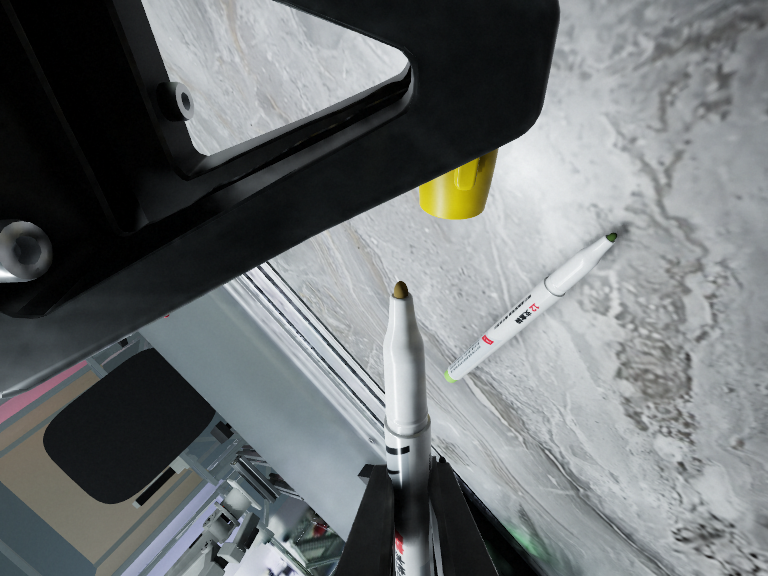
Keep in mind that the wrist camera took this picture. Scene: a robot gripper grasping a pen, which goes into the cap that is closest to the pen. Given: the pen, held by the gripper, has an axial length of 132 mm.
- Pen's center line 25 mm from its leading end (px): (405, 392)

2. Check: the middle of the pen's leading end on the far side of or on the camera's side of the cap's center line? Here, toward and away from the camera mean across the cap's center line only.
Camera's side

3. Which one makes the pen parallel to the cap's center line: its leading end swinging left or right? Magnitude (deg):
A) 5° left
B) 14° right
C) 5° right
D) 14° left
C

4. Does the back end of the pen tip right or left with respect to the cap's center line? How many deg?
5° right

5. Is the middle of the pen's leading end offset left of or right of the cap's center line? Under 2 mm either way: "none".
Left

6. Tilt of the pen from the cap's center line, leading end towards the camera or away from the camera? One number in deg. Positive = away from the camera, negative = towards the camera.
13
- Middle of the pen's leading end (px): (400, 281)
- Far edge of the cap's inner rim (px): (451, 191)
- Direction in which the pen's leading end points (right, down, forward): [-0.06, -0.90, -0.43]
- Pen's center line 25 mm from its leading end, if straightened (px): (398, 371)
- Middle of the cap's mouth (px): (451, 204)
